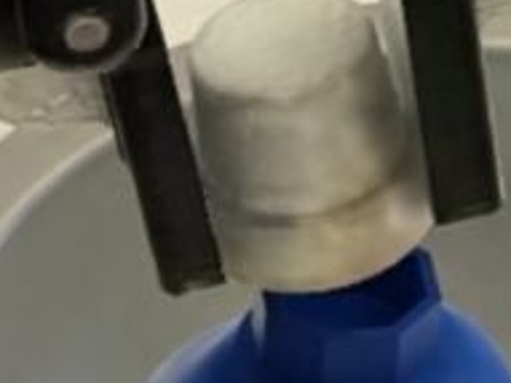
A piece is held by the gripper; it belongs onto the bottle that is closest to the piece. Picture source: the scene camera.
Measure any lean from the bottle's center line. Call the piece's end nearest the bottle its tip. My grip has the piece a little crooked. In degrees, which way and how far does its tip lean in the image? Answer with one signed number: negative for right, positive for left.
-11°
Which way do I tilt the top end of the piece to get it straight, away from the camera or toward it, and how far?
Away from the camera, 2 degrees
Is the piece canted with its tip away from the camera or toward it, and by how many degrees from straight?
Tip away from the camera, 2°
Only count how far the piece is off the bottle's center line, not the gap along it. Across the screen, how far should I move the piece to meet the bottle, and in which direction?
3.2 mm to the right
